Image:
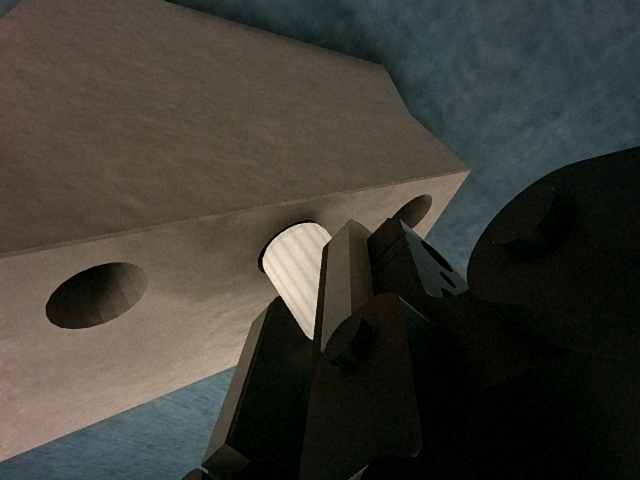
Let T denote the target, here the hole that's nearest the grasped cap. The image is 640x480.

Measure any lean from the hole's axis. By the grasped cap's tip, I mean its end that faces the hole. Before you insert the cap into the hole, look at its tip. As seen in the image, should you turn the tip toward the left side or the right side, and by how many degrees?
The left side, 2.2 degrees
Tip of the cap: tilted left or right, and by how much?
Right by 2.2°
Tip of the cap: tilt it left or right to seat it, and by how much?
Left by 2.2°
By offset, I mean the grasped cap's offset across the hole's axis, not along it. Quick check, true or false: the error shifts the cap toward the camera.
True
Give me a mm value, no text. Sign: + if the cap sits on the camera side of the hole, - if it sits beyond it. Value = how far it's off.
2
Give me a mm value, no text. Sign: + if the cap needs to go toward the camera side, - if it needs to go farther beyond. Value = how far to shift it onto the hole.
-2
